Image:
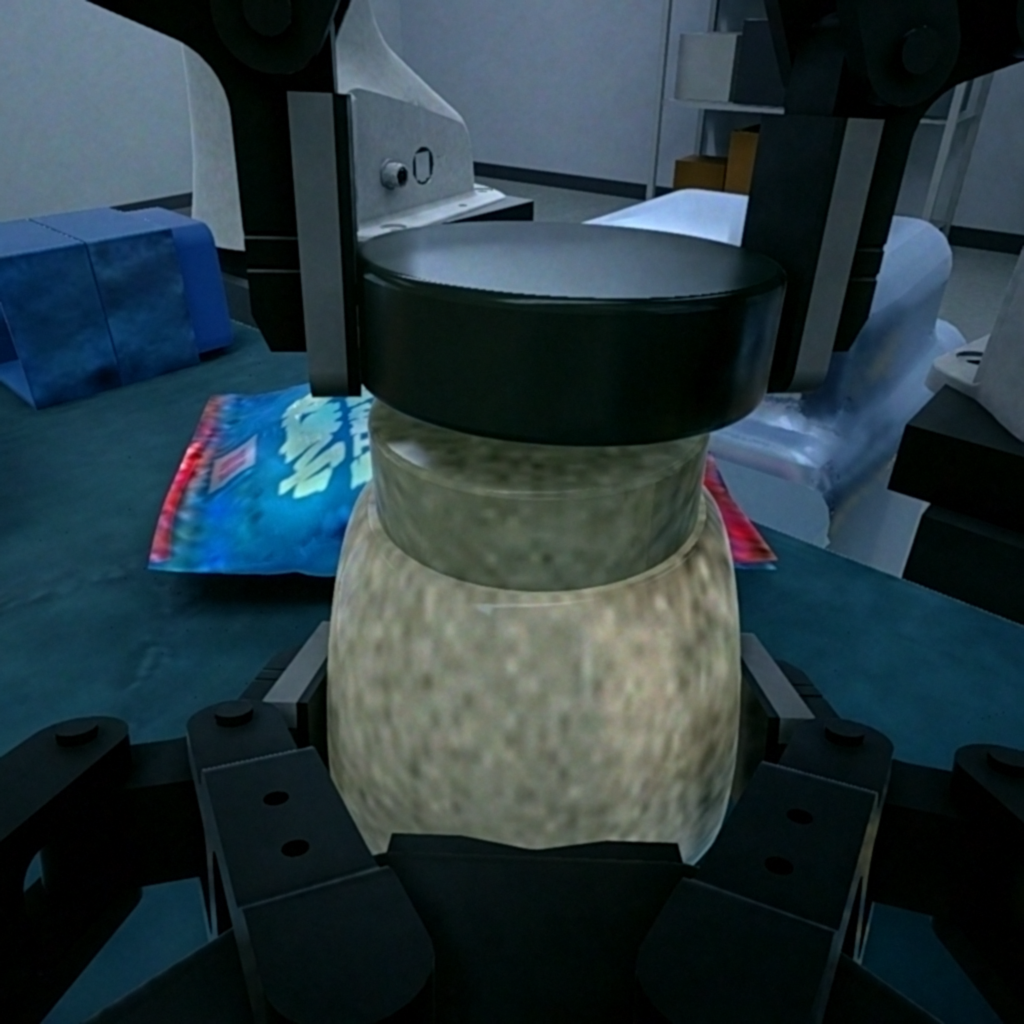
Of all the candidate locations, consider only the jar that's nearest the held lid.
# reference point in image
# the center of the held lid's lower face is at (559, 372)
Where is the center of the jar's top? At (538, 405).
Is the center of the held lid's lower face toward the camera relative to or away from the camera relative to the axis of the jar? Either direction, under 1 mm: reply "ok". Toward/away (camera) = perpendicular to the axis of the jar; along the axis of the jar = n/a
toward
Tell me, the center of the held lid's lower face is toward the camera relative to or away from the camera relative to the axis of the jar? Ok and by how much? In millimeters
toward, 3.6 mm
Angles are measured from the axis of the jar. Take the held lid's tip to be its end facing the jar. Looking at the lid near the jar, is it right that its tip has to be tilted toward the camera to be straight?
No
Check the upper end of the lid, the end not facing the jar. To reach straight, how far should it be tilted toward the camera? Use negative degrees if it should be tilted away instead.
4.9°
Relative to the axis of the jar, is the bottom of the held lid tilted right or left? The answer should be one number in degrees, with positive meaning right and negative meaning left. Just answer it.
-1.7
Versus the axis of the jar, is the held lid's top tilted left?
no
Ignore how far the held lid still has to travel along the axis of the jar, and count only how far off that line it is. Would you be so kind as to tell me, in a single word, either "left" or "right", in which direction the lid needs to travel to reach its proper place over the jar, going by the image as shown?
left
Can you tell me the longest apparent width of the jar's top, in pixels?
346 px
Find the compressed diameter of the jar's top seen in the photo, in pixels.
147 px
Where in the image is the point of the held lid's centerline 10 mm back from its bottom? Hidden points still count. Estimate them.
(563, 306)
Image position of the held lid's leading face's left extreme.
(360, 362)
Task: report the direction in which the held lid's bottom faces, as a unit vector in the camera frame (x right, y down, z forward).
[-0.04, 0.89, 0.46]
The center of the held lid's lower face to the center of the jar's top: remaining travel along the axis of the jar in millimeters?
7.4 mm
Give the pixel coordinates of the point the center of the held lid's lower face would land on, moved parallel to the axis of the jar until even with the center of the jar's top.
(557, 416)
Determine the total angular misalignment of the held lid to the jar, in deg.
5.2°
